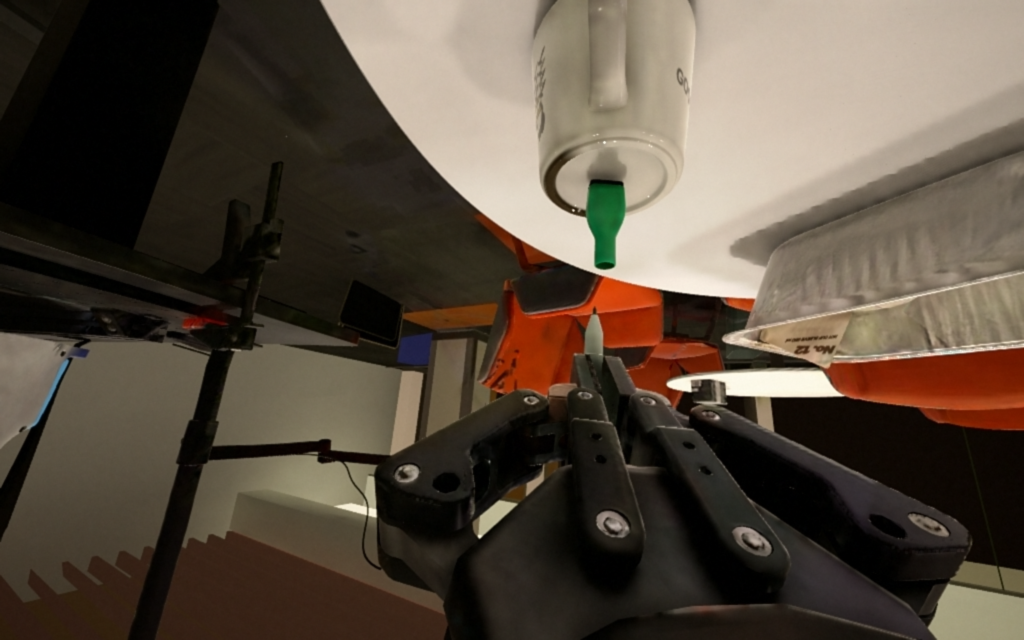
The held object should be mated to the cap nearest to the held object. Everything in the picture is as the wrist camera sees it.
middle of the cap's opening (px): (605, 265)
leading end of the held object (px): (594, 305)
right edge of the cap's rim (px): (614, 265)
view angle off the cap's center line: 66°
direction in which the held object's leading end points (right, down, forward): [0.09, -0.96, 0.26]
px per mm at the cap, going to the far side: 0.8
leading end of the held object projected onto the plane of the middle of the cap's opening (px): (595, 264)
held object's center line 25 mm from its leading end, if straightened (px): (593, 356)

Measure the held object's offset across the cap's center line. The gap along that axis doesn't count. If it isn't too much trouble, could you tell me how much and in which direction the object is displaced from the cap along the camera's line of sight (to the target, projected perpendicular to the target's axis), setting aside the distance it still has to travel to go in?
3 mm toward the camera
